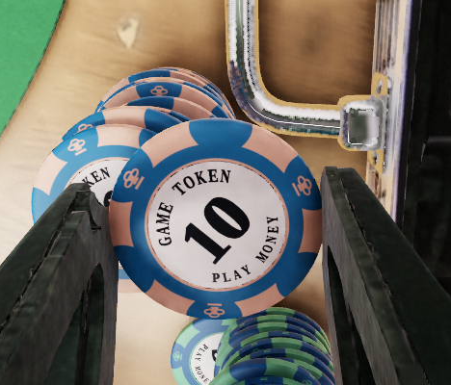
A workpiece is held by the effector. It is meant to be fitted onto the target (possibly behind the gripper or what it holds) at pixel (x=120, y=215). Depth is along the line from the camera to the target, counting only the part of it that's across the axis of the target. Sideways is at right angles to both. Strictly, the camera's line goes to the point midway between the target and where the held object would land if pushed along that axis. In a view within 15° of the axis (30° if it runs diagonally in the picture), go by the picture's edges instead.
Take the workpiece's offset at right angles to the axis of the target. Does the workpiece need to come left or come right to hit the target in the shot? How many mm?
Left, 18 mm
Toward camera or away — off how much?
14 mm toward the camera.
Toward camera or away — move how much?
14 mm away from the camera.
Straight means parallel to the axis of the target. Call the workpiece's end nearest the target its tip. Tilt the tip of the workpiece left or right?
Right
